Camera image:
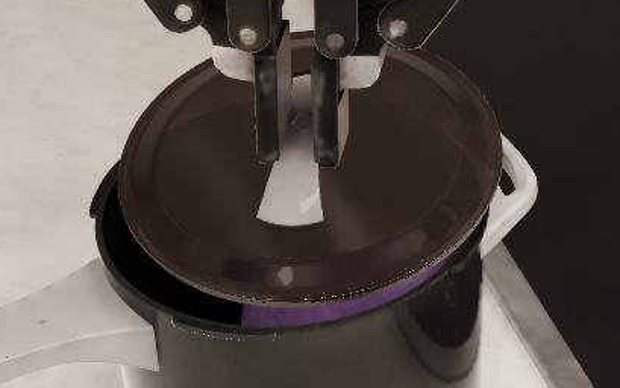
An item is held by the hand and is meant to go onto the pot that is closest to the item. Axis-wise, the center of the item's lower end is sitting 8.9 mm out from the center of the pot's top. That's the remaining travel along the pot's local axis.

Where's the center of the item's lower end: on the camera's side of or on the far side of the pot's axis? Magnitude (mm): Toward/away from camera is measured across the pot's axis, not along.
far side, 4 mm

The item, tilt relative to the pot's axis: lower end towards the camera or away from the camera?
away

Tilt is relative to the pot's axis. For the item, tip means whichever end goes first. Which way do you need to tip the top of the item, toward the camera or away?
away

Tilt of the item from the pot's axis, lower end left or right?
right

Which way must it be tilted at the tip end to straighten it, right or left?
left

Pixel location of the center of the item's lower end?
(311, 173)

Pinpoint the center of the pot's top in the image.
(288, 208)

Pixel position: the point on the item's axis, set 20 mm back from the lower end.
(304, 123)

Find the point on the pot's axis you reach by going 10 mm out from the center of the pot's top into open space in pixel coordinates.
(285, 180)

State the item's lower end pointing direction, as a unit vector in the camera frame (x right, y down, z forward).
[0.08, 0.72, 0.69]

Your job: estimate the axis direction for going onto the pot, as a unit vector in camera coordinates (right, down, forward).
[0.06, 0.80, 0.59]

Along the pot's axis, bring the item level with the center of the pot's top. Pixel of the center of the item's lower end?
(313, 198)

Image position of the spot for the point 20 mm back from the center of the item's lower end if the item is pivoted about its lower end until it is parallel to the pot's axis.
(306, 118)
